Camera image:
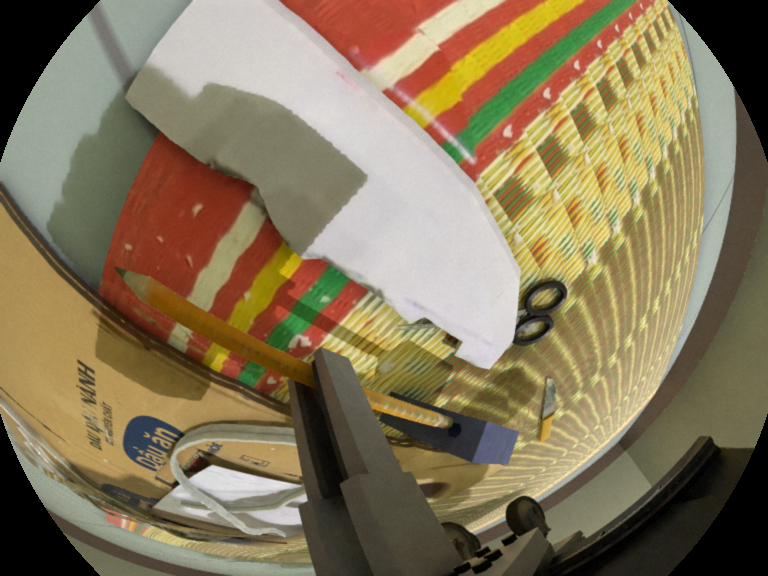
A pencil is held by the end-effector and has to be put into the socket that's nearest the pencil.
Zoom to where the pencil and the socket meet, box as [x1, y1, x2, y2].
[400, 370, 500, 470]
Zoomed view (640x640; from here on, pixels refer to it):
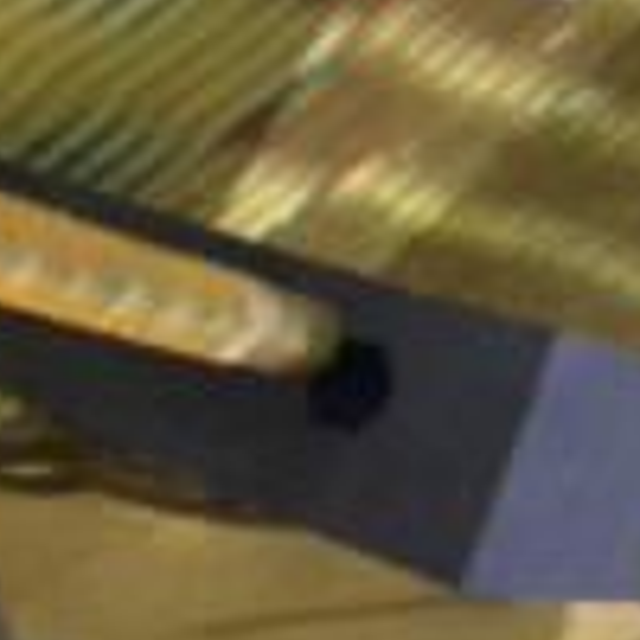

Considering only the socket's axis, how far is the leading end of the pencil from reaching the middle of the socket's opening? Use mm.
2.7 mm

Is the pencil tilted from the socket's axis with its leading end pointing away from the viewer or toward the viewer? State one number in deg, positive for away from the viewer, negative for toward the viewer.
0

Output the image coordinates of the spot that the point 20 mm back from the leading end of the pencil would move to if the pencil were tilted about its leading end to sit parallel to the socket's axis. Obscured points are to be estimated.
(167, 296)

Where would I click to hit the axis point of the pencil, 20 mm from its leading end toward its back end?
(168, 300)

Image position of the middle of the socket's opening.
(348, 385)

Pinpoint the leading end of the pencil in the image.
(310, 340)

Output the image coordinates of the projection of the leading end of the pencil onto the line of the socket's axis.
(332, 381)

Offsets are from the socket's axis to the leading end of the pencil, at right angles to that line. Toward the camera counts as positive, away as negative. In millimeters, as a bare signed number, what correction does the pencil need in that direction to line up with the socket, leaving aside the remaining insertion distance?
3.5

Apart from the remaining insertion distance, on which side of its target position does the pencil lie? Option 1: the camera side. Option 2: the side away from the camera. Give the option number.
2

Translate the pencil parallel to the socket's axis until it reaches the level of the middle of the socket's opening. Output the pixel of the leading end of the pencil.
(326, 344)
